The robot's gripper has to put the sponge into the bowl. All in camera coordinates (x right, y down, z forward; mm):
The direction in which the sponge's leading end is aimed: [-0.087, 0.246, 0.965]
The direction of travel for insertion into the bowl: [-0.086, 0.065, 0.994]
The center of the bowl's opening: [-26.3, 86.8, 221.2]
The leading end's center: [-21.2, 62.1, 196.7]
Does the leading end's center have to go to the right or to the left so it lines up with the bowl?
Left

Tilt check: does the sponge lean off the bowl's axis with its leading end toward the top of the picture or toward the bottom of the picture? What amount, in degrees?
Down, 10.5°

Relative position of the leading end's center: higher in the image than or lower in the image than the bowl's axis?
Higher
